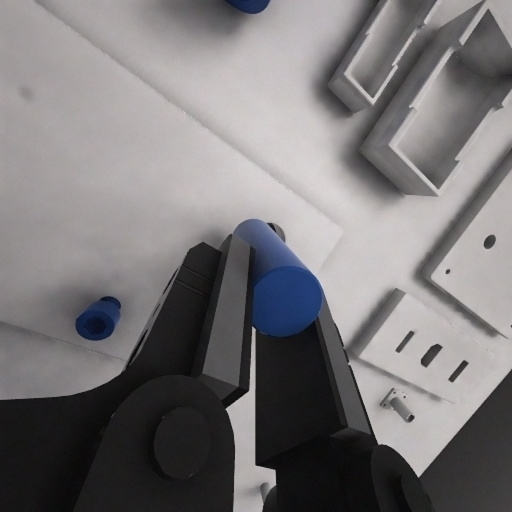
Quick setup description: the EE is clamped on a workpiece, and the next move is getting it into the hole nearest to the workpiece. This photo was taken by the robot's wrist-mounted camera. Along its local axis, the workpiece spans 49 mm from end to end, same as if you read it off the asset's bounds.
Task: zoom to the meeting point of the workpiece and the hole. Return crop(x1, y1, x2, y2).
crop(140, 140, 350, 350)
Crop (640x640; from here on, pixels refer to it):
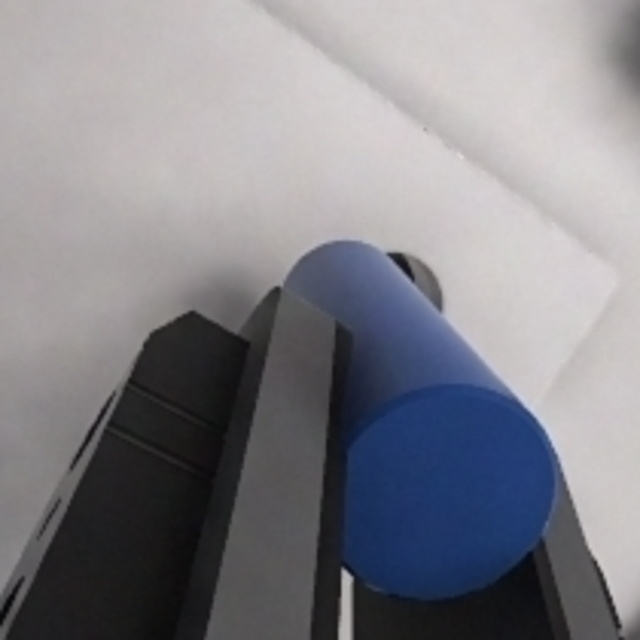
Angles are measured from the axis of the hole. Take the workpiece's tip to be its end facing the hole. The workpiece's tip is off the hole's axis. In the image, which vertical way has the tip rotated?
Up
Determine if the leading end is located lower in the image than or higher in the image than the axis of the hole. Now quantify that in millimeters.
higher, 4.8 mm
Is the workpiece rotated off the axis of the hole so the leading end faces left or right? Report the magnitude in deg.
right, 5 deg
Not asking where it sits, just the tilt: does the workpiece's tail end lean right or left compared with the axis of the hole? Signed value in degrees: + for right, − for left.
-5
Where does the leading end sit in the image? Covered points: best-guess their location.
(344, 302)
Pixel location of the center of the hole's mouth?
(388, 310)
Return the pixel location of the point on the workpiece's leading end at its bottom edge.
(344, 362)
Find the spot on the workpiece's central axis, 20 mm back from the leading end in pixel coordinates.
(370, 354)
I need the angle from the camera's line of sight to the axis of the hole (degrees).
21 deg
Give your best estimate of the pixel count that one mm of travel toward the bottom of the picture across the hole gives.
6.5
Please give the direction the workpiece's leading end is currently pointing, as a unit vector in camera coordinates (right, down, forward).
[-0.14, -0.33, 0.93]
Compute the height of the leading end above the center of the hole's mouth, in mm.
13.9 mm
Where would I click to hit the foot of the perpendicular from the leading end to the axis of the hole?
(417, 334)
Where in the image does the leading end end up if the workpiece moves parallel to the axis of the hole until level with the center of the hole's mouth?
(323, 281)
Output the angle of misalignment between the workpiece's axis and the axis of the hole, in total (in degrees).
6 deg
